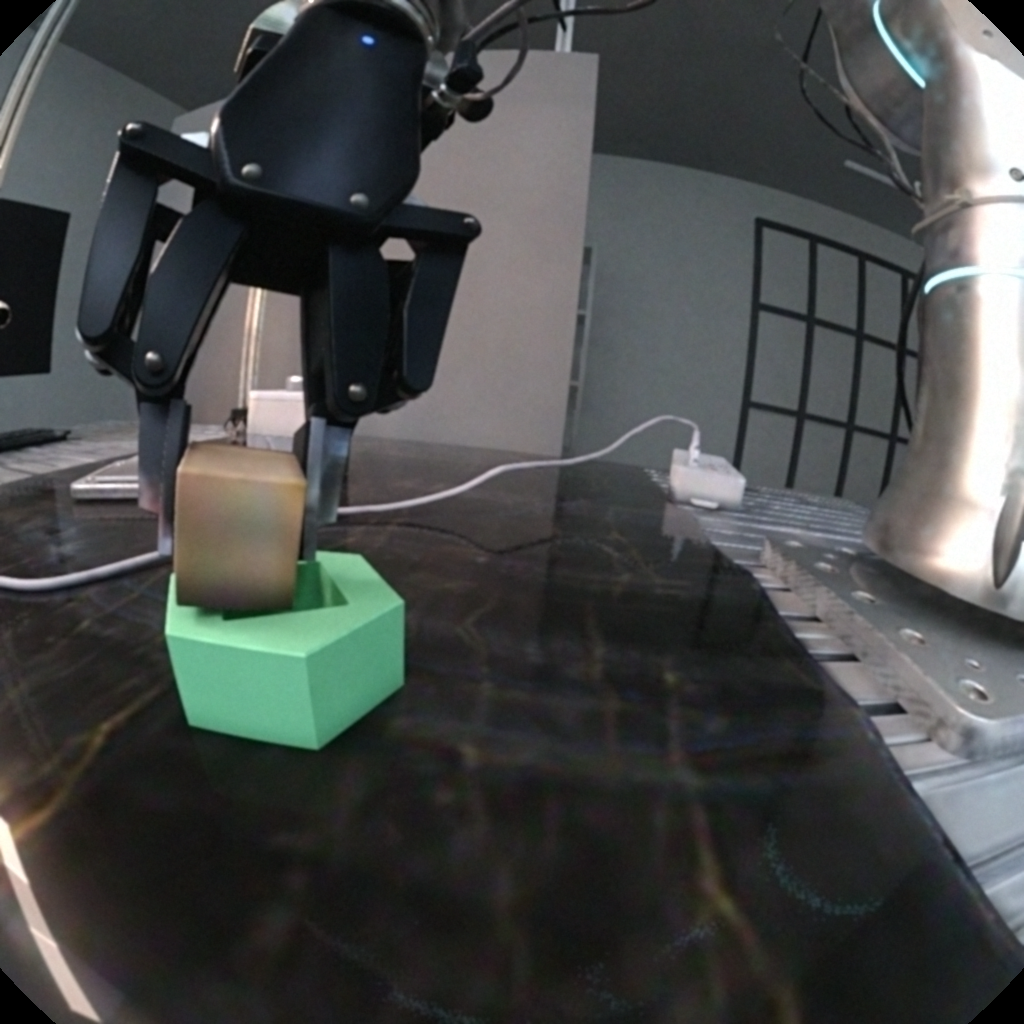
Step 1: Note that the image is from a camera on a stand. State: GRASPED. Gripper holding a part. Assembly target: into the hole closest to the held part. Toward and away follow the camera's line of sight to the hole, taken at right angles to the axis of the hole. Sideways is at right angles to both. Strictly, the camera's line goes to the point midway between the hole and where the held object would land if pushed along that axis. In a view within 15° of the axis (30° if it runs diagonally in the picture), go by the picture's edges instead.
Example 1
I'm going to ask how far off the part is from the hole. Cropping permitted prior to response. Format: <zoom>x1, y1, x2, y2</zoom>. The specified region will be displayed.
<zoom>70, 340, 450, 720</zoom>
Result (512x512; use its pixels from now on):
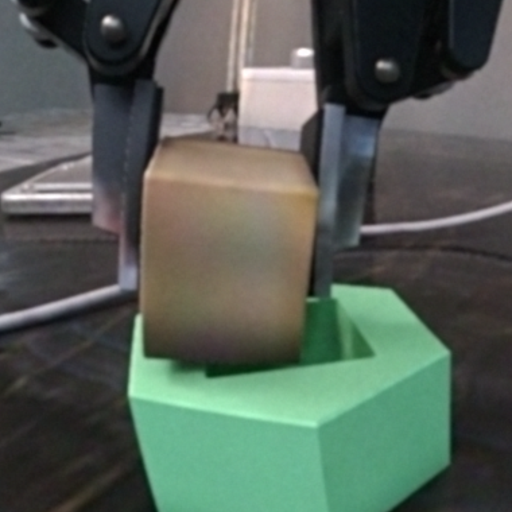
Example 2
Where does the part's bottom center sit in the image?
(219, 325)
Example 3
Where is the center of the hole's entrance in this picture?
(278, 333)
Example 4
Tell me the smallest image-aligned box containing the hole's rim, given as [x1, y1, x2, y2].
[197, 297, 377, 379]
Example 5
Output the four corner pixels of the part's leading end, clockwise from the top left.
(153, 289), (284, 297), (301, 366), (141, 361)
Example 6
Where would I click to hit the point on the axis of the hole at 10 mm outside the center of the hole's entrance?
(275, 288)
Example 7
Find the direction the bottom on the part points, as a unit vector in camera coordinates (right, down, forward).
[-0.26, 0.93, 0.25]
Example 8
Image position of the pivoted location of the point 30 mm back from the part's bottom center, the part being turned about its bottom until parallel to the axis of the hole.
(210, 176)
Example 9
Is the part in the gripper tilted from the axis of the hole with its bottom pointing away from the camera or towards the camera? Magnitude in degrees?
away, 5°
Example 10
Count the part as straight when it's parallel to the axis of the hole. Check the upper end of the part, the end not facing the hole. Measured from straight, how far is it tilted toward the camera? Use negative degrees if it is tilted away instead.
5°
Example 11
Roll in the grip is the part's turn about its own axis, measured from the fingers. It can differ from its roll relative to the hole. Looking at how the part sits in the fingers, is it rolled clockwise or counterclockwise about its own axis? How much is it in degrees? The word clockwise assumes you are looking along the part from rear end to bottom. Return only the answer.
clockwise, 3°
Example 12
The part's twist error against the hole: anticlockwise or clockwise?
The twist error is clockwise.
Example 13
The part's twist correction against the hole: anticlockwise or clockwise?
The twist correction is anticlockwise.
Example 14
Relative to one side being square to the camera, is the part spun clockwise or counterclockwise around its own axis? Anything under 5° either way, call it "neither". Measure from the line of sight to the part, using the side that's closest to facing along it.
neither
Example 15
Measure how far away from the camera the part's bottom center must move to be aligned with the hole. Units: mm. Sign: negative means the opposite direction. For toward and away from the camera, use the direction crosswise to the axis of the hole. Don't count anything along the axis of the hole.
+1
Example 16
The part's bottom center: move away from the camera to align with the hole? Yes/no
yes
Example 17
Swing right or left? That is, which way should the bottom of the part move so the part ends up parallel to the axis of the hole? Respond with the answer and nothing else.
right
